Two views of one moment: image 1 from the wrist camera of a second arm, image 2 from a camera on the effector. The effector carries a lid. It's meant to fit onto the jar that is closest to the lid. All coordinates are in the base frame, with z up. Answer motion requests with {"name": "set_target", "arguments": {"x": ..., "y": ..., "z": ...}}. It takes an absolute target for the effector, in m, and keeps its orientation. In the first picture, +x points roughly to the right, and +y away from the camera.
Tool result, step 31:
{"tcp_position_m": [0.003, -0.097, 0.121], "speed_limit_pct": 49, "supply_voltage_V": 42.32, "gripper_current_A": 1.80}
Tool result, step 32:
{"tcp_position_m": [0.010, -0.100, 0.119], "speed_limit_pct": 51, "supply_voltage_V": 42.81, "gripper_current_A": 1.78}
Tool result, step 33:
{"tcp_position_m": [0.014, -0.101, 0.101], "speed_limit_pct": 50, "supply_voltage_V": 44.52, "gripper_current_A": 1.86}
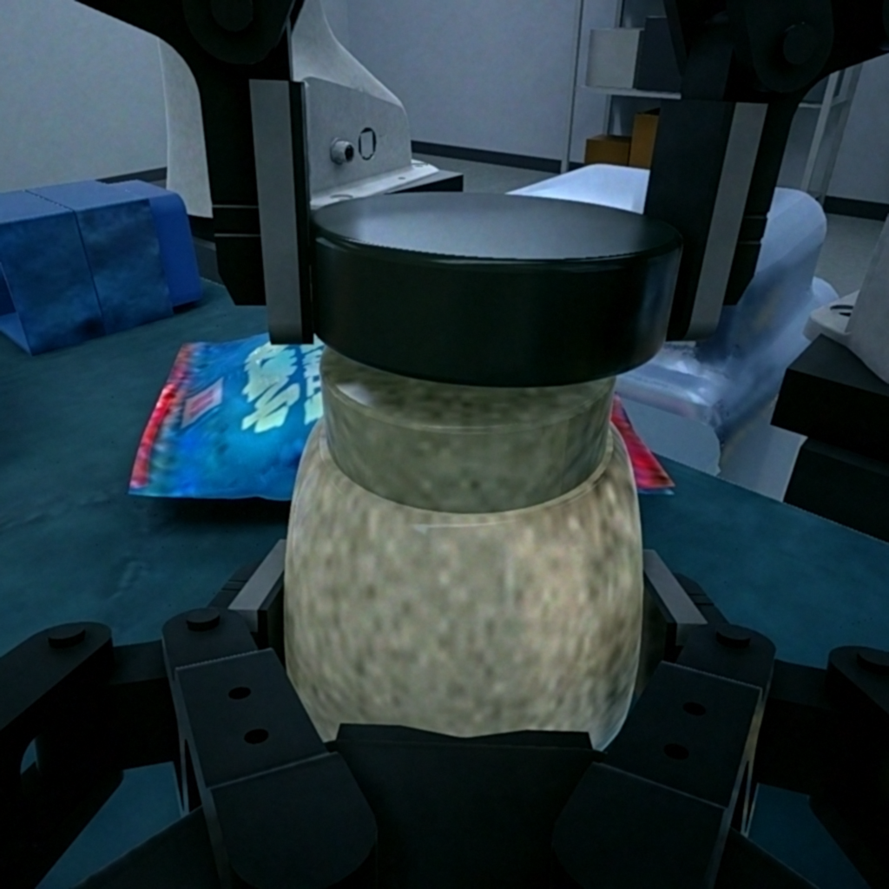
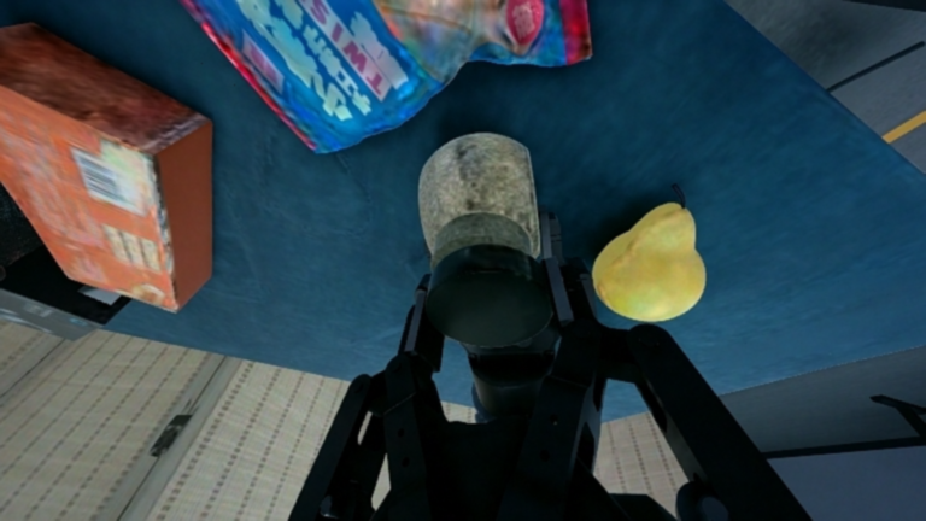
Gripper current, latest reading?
1.86 A
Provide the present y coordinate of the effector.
-0.101 m
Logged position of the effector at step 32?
[0.010, -0.100, 0.119]
